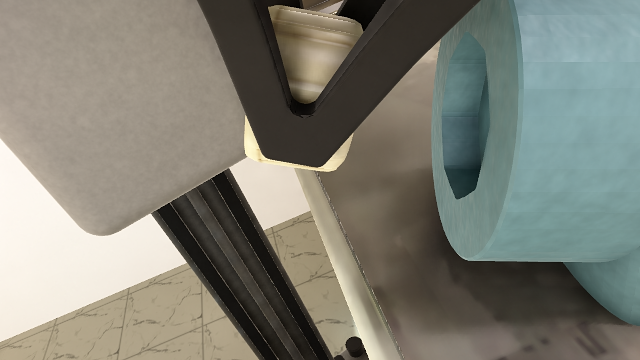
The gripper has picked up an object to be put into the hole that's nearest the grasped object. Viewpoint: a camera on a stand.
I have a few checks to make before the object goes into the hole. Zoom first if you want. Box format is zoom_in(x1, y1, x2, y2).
zoom_in(250, 0, 600, 350)
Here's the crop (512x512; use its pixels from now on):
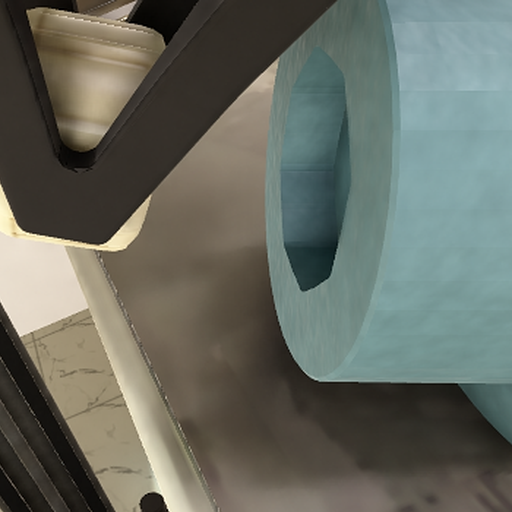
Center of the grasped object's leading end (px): (149, 146)
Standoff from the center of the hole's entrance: 28.3 mm
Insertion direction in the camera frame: [1.00, 0.00, -0.04]
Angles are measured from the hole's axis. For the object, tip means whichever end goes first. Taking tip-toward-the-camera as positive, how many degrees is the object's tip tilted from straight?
-5.3 degrees
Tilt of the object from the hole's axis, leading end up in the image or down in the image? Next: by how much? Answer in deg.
9.2° down
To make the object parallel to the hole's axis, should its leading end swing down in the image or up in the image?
Up
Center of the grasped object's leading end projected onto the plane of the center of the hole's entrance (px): (309, 145)
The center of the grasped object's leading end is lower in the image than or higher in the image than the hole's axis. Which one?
Higher
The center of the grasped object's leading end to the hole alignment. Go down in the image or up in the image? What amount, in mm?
4.8 mm down
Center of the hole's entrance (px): (308, 173)
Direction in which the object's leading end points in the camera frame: [0.99, 0.15, 0.08]
